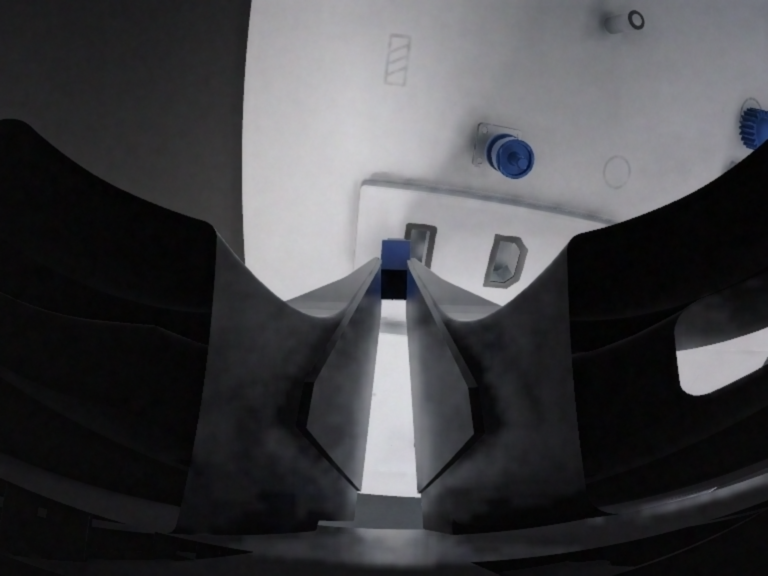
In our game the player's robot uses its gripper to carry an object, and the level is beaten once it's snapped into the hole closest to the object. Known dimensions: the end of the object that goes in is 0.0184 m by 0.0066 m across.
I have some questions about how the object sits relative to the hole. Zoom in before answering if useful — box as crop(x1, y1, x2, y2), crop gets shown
crop(330, 200, 460, 330)
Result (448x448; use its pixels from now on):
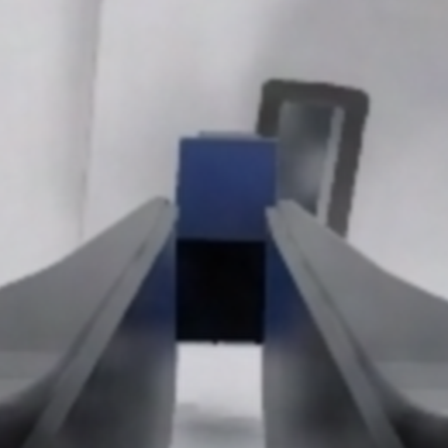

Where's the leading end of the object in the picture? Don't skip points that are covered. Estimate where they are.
(226, 215)

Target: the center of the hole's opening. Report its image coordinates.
(301, 183)

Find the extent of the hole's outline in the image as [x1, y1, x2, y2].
[258, 100, 347, 261]

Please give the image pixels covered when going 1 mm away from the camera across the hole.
8.0

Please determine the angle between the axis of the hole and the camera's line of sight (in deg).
23

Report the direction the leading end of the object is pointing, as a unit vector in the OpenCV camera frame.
[0.04, -0.32, 0.95]

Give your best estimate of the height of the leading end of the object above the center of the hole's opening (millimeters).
10.3

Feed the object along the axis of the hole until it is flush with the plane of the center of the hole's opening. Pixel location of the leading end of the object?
(227, 178)

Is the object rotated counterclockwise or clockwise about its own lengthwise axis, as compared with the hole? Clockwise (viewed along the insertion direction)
counterclockwise

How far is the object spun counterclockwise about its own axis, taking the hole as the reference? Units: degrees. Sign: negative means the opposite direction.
6

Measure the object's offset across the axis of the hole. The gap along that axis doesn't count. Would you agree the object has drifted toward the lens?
Yes

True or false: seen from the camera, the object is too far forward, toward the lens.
True

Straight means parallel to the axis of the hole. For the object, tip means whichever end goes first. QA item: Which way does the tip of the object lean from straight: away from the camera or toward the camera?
The tip leans 10° away from the camera.

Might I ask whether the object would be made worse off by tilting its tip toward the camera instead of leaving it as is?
No
